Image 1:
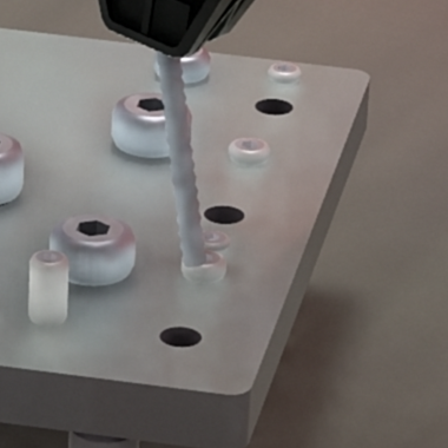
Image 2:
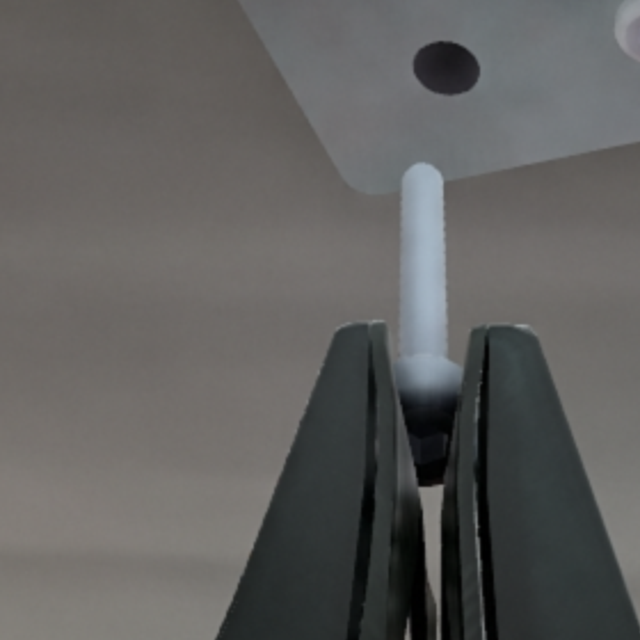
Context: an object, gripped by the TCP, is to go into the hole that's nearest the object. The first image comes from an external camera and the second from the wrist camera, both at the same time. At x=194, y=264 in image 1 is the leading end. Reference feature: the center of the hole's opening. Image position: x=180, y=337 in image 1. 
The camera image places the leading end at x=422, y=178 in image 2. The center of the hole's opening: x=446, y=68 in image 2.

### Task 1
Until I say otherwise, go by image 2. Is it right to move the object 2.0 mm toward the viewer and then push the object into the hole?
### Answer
Not yet. Tilt the object's rear end 5° to the left and 18° away from the viewer, pivoting on its leading end. Then make that move, and guide it straight in.
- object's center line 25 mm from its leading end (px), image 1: x=172, y=89
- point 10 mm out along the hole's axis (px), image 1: x=183, y=274
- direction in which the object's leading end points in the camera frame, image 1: [0.12, 0.98, 0.14]
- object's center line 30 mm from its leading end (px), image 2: x=423, y=366
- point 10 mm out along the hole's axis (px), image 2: x=429, y=143
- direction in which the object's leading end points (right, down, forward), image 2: [-0.04, -0.50, 0.86]
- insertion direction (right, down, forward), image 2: [0.11, -0.73, 0.68]
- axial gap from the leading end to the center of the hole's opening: 12.3 mm
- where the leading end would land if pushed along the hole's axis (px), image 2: x=442, y=86
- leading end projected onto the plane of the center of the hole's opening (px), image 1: x=191, y=342

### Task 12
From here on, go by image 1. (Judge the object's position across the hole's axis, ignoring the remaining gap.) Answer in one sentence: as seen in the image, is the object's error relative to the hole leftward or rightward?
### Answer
Its error is rightward.
